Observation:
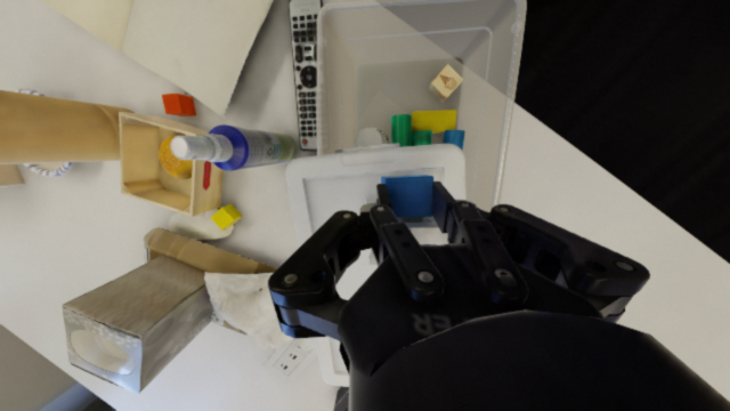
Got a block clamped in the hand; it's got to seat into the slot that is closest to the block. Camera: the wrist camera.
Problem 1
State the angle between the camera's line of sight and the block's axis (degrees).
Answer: 75°
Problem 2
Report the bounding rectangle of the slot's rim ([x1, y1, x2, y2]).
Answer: [380, 215, 432, 222]
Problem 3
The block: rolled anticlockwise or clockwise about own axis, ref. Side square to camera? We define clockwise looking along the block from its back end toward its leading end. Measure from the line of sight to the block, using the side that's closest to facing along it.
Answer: Anticlockwise
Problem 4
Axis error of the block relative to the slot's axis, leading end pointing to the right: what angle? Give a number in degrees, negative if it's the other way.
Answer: 1
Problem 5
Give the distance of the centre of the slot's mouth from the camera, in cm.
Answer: 18.2 cm
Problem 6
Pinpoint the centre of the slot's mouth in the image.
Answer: [405, 219]
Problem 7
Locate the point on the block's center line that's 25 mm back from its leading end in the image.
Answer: [406, 182]
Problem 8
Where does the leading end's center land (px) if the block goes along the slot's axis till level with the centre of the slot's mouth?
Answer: [405, 219]
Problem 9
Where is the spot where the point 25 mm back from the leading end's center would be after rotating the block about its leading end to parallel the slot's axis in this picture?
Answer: [407, 182]
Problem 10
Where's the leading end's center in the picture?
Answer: [405, 214]
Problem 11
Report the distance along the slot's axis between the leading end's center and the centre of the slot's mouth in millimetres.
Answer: 4 mm
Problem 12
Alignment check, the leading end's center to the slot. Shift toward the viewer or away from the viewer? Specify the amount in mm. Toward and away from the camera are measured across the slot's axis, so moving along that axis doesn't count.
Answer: Hard to tell from this view: somewhere between 8 mm toward and 5 mm away. I'd look again from closer, or from another side.
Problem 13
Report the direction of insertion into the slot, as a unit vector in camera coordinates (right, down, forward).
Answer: [0.01, 0.97, 0.24]
